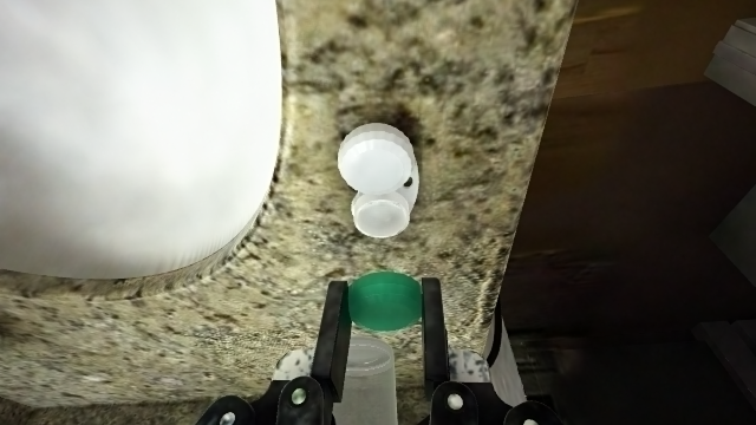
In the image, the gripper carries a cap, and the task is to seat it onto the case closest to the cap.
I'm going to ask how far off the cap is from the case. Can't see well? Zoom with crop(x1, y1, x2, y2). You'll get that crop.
crop(280, 180, 450, 350)
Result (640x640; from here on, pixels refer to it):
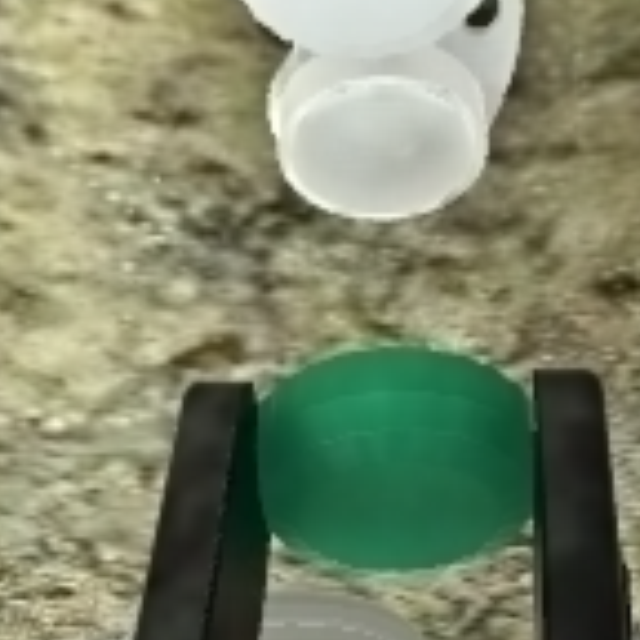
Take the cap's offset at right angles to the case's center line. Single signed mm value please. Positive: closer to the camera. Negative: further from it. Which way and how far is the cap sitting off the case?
-4.6
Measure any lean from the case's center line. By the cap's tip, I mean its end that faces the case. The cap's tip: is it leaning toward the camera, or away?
away
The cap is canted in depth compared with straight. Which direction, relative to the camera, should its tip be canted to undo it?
Toward the camera
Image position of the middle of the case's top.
(382, 153)
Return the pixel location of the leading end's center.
(395, 434)
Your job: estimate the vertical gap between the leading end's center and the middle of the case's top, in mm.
37.7
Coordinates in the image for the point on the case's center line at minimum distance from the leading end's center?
(392, 411)
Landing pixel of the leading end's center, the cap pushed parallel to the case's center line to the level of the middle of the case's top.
(385, 177)
